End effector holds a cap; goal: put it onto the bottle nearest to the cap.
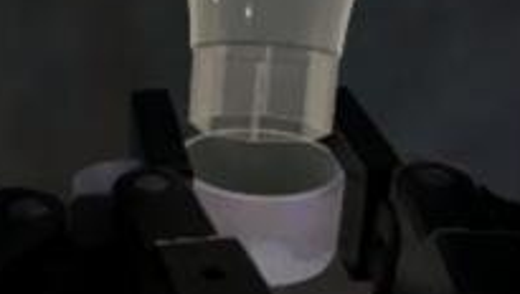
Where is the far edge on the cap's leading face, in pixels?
(260, 128)

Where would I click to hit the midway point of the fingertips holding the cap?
(234, 131)

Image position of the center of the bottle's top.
(258, 127)

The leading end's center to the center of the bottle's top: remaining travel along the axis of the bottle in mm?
5.6 mm

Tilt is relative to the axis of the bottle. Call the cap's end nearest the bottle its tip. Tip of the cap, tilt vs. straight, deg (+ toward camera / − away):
11°

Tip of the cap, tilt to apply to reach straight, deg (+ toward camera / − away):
-11°

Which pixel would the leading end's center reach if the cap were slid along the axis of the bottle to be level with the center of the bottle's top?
(260, 130)

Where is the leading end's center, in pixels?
(257, 161)

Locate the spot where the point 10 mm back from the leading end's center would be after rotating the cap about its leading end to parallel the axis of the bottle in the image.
(253, 215)

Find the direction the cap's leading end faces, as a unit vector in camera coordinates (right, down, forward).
[0.00, -0.92, -0.40]
